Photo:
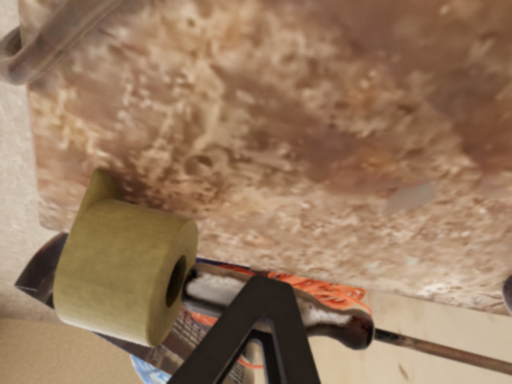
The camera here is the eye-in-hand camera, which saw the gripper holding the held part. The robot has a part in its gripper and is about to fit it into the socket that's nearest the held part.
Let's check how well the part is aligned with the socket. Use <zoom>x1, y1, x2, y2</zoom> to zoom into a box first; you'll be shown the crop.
<zoom>90, 94, 380, 384</zoom>
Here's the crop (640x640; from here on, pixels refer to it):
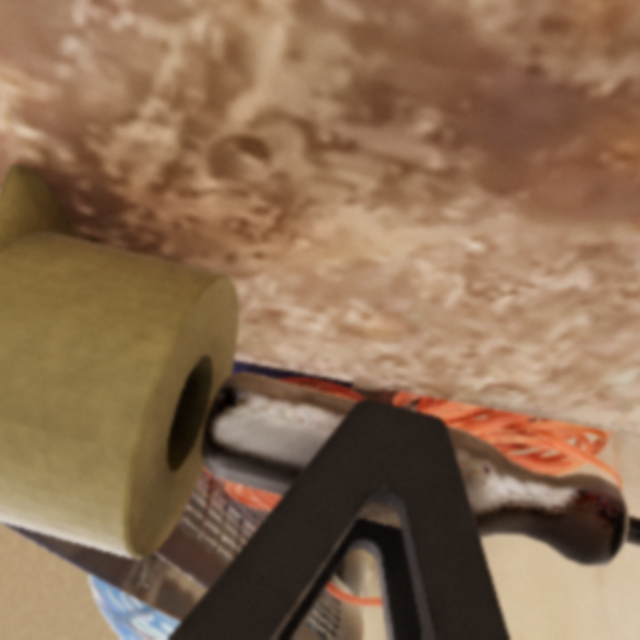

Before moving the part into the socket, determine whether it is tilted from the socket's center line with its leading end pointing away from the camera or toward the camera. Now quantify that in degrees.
toward, 1°
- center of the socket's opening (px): [191, 412]
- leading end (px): [209, 417]
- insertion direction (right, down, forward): [-0.97, -0.22, 0.10]
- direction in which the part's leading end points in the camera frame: [-0.97, -0.23, 0.08]
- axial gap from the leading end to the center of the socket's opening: 2.8 mm
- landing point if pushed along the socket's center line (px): [193, 413]
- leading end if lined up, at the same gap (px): [207, 416]
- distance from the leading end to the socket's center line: 1.6 mm
